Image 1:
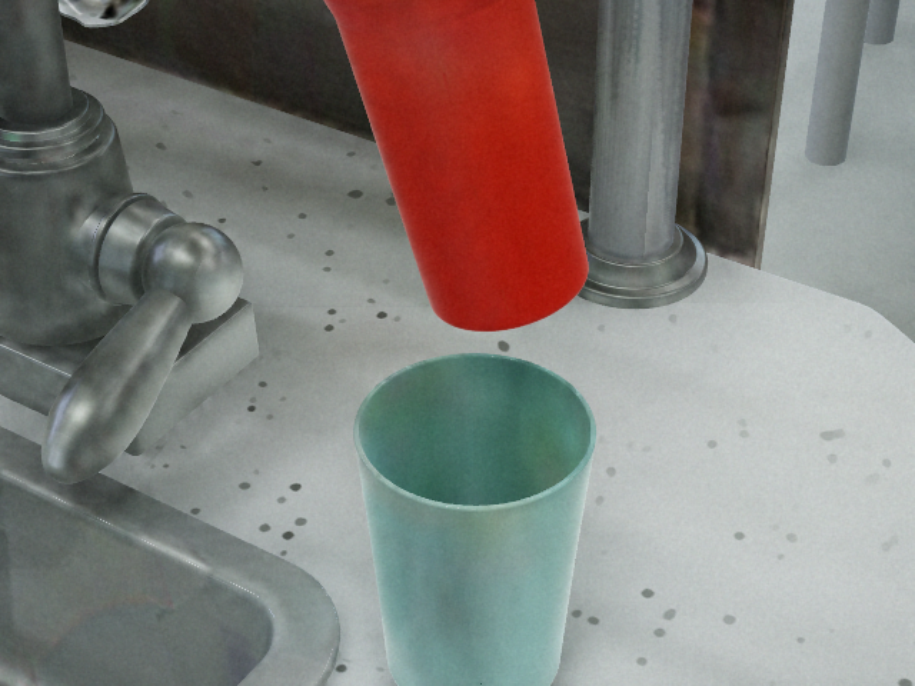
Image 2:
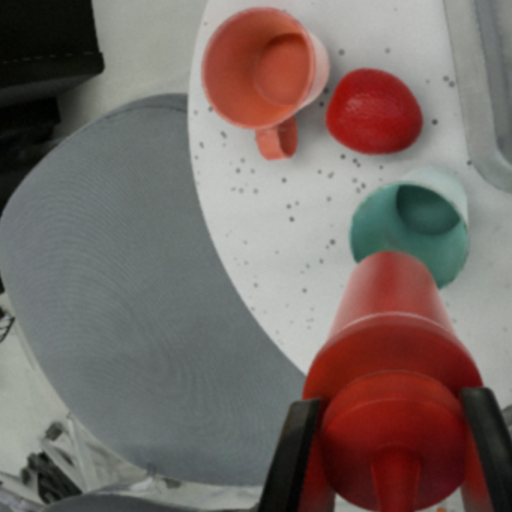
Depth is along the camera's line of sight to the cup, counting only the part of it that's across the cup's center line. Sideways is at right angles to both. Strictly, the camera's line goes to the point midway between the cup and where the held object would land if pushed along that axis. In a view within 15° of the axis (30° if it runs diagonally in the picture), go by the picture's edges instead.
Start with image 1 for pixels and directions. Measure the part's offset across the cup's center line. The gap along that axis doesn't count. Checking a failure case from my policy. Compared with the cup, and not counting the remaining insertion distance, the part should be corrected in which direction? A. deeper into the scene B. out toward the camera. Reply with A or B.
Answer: B
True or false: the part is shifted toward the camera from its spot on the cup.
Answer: False
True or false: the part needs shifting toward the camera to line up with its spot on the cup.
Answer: True
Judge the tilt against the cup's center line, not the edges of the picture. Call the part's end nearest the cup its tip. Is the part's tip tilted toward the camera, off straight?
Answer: Yes.
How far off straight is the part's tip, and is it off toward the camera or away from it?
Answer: 3°, toward the camera
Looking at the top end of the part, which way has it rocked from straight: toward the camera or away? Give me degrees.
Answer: Away from the camera, 3°
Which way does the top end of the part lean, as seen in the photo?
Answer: Left
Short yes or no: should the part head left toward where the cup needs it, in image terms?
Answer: Yes
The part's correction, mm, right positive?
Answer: -6.5 mm
